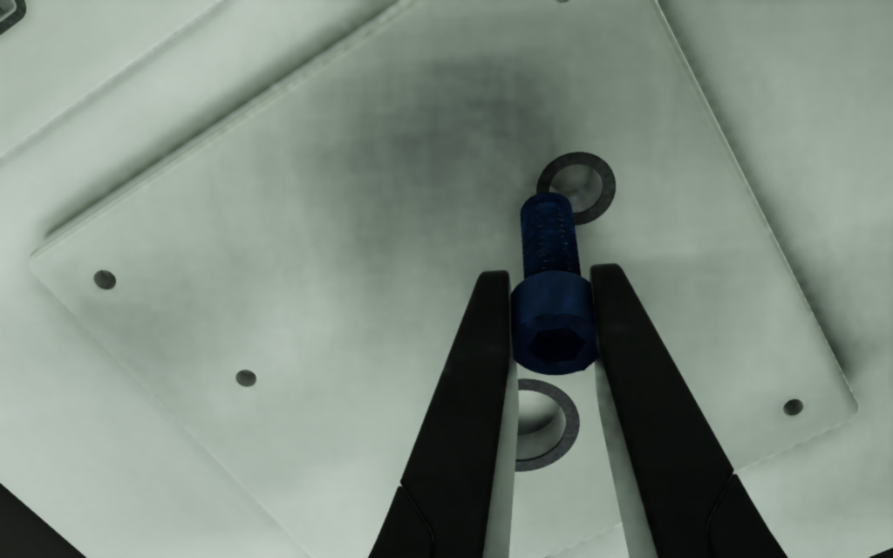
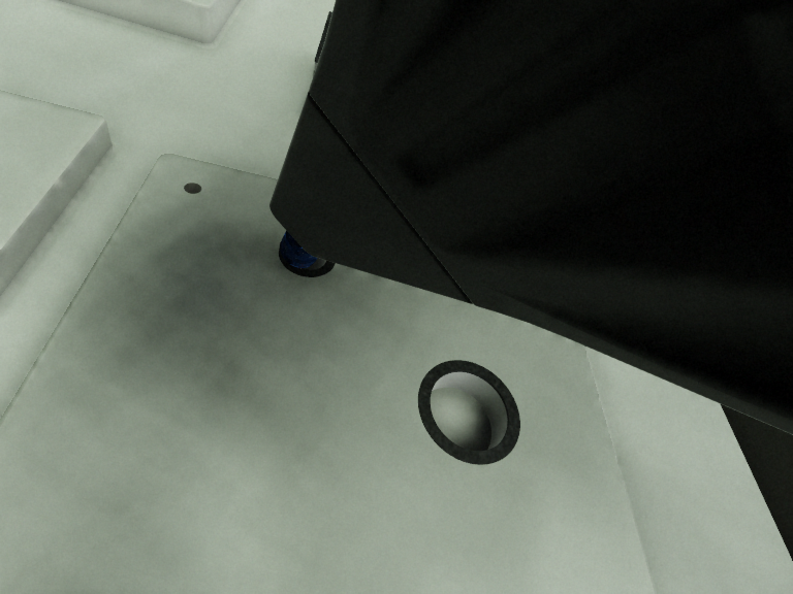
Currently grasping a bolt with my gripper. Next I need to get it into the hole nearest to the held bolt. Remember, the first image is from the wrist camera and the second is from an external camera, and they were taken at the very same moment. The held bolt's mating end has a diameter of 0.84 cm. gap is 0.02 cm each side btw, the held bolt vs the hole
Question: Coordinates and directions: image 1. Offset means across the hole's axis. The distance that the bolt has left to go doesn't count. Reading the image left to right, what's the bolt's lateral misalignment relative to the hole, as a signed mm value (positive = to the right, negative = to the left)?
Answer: -6 mm
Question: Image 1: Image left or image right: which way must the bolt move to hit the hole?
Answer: Image right
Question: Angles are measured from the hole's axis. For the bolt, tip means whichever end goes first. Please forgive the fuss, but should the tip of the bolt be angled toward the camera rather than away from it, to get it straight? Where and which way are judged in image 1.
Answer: No
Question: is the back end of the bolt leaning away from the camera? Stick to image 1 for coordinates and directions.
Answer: yes
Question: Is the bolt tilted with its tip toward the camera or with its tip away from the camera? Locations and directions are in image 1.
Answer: It's tilted 13° with its tip toward the camera.
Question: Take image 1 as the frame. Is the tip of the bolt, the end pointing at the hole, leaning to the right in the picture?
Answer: Yes
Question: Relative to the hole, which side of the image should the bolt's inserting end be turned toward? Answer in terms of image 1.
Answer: Left
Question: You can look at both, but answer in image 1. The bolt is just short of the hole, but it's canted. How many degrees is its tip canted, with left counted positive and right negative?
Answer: -8°
